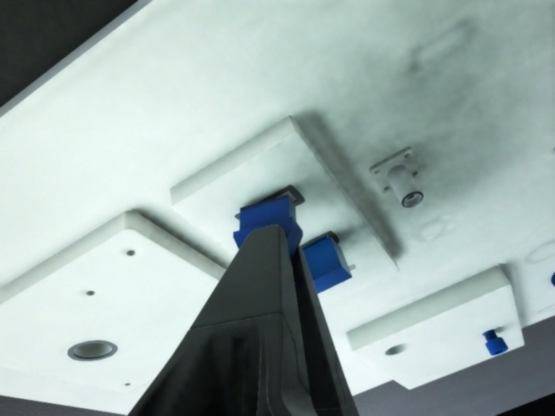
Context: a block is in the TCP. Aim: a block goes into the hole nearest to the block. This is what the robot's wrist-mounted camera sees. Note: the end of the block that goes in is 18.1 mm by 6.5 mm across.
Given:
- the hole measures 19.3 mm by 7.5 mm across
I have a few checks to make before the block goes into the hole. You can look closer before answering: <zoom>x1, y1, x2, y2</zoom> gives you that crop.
<zoom>200, 140, 320, 260</zoom>
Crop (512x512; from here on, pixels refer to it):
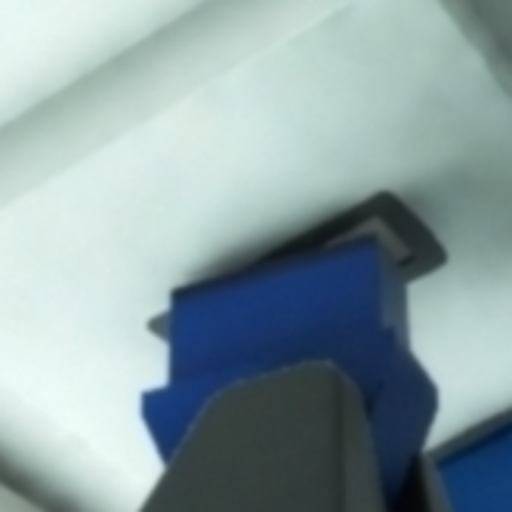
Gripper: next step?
Tilt the block's back end 12 deg right and 3 deg to the near side, pivoting on its leading end. Turn it 6 deg counterclockwise, as seen from its back end. Shift the block 0.9 mm right and 5.5 mm to the far side. Then slide it straight in.
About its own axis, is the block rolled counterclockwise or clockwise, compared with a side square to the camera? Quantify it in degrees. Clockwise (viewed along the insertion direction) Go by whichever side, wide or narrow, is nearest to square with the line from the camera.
Counterclockwise, 24 deg
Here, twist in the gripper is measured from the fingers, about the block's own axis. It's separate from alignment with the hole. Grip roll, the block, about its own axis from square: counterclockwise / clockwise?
Clockwise
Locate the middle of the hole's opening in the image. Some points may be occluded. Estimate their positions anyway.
(301, 291)
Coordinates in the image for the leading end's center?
(287, 282)
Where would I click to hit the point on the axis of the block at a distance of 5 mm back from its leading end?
(288, 333)
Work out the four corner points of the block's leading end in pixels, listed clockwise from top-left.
(169, 289), (376, 231), (406, 275), (205, 329)
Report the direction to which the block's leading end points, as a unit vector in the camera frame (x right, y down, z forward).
[-0.03, -0.81, 0.58]
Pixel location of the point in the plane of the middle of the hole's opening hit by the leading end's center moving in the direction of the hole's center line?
(279, 253)
